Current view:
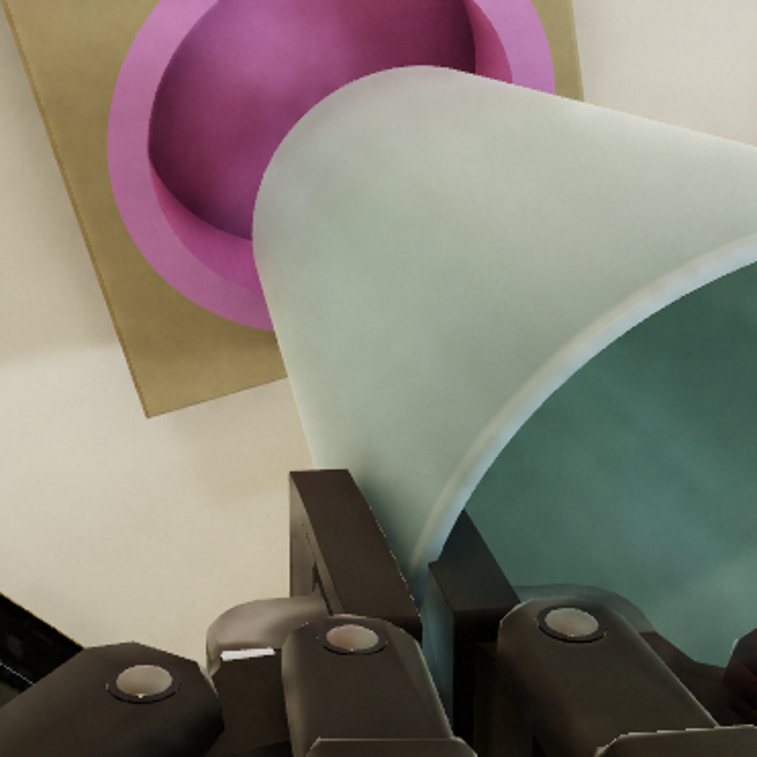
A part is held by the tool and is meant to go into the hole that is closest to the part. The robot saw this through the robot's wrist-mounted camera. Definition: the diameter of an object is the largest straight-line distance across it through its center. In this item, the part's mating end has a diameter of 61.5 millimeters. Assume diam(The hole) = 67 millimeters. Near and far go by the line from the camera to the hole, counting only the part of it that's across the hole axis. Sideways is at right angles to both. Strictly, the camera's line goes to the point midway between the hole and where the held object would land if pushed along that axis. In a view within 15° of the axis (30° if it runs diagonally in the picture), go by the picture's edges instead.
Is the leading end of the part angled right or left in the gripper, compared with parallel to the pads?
Left
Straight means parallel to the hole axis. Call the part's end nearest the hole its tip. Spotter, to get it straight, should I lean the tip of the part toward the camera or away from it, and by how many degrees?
Toward the camera, 2.7°
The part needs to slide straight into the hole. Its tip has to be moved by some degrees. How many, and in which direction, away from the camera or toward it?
2.7 degrees, toward the camera.
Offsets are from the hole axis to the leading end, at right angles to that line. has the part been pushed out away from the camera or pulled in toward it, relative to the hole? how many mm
pushed out away from the camera, 17 mm
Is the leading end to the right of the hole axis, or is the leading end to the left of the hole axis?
Right
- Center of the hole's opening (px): [331, 137]
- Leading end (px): [397, 214]
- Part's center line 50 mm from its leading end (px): [505, 321]
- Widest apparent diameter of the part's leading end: 309 px
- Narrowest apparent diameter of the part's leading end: 266 px
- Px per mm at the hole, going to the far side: 5.0
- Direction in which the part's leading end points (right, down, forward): [-0.15, -0.44, 0.88]
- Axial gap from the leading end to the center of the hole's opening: 6 mm
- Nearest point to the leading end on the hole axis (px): [339, 151]
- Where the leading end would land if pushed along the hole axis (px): [389, 200]
